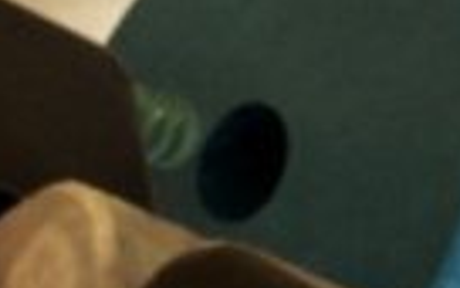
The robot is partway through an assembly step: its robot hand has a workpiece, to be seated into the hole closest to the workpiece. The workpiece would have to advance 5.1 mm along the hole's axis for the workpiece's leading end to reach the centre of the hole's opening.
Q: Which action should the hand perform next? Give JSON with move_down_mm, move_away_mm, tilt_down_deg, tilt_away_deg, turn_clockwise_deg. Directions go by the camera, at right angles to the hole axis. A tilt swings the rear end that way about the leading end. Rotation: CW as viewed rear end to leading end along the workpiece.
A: {"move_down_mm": 0.1, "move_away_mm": -2.9, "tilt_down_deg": -5, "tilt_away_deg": 5, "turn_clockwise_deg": 0}
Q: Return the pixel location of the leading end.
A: (173, 132)
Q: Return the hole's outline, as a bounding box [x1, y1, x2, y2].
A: [196, 102, 288, 223]
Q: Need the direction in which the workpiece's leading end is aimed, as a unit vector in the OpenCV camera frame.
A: [0.79, 0.20, 0.58]
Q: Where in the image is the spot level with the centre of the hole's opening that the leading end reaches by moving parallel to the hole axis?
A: (219, 151)
